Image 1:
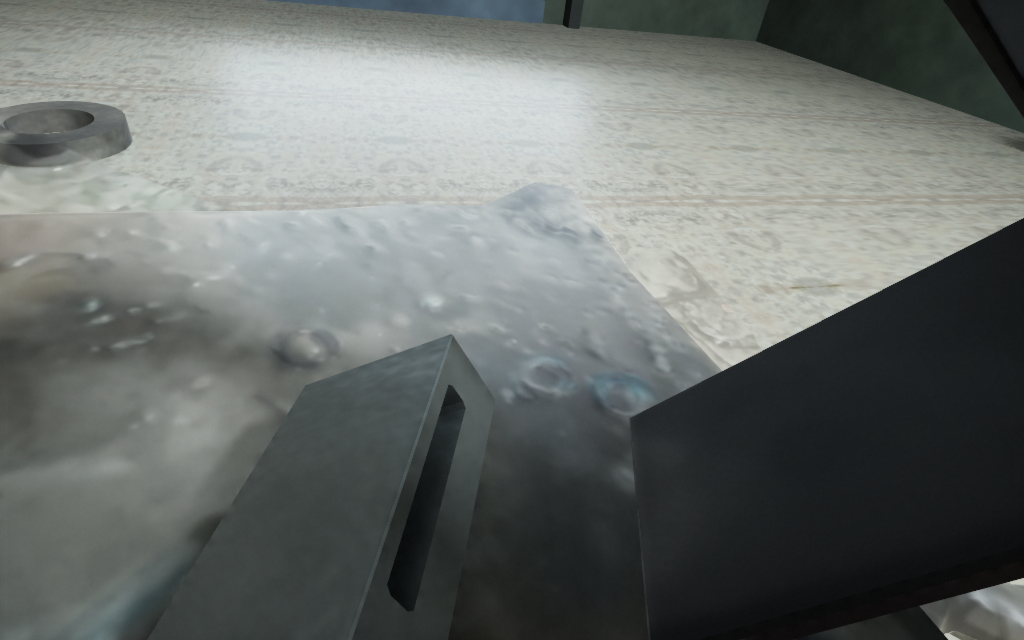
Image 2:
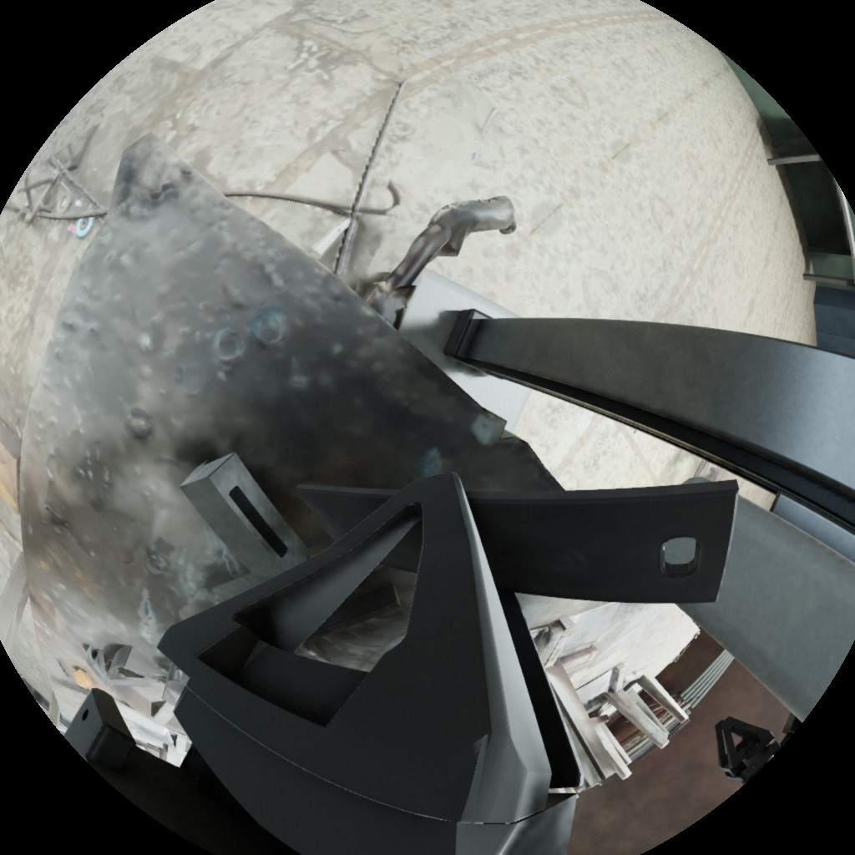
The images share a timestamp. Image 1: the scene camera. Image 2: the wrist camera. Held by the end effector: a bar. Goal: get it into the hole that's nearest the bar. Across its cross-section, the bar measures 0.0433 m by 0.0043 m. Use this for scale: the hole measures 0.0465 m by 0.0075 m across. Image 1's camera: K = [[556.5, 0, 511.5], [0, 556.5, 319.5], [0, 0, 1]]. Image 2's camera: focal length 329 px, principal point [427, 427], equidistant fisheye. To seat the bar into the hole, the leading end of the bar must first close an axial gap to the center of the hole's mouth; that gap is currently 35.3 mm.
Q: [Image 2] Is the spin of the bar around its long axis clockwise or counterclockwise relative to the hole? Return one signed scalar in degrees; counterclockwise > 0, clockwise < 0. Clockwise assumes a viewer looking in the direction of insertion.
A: -1

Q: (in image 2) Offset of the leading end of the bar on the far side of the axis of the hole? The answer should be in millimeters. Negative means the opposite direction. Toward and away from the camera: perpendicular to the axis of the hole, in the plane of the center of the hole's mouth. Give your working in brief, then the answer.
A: Image 2: leading end at [323, 521], hole at [259, 523]
Image 1: leading end at [641, 521], hole at [434, 479]
Let g be the gap along the axis, d the offset away from image 2's camera, and s the offset downward in image 2
s ≈ 1.6 mm
In image 2 it looks 30.7 mm out along the axis: 0.54 g + 0.84 d - 0.01 s = 30.7
In image 1 it looks 30.0 mm out along the axis: 0.85 g + 0.05 d - 0.52 s = 30.0
Solving: g = 35.5 mm, d = 13.8 mm
Answer: 13.8

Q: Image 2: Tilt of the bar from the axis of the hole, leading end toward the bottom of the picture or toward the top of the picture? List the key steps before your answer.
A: Leading end at [323, 521]
50 mm back along its center line: [395, 535]
If it were straight, that would be at [411, 510]
The difference has a component of 21.7 px toward the bottom of the picture
At about 2.61 px/mm, that's 21.7 / 2.61 = 8.3 mm
Its tail end leans asin(8.3 / 50) = 10° that way, so its leading end points toward the top of the picture
Answer: Up

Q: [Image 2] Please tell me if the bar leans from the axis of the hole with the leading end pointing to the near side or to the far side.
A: Far side

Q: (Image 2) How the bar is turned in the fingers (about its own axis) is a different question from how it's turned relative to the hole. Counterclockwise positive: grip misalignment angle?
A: -2°

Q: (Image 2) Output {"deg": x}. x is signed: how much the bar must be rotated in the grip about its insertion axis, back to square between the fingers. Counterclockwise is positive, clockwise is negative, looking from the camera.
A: {"deg": 2}

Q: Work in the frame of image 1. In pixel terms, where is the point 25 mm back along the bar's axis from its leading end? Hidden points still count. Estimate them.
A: [795, 459]

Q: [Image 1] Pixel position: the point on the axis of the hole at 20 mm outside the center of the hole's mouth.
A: [531, 454]

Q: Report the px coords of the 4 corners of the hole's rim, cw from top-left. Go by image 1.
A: [449, 381], [466, 405], [412, 616], [385, 590]

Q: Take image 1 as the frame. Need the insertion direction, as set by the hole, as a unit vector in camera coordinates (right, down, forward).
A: [-0.89, 0.31, 0.34]

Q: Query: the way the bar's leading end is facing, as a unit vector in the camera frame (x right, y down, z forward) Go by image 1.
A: [-0.74, 0.50, 0.45]

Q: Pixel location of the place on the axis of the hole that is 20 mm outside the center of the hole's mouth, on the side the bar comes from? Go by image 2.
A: [281, 521]

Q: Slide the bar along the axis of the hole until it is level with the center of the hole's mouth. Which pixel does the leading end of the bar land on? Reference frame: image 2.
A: [280, 524]

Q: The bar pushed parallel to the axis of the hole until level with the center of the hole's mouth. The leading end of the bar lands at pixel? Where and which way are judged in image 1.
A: [449, 558]
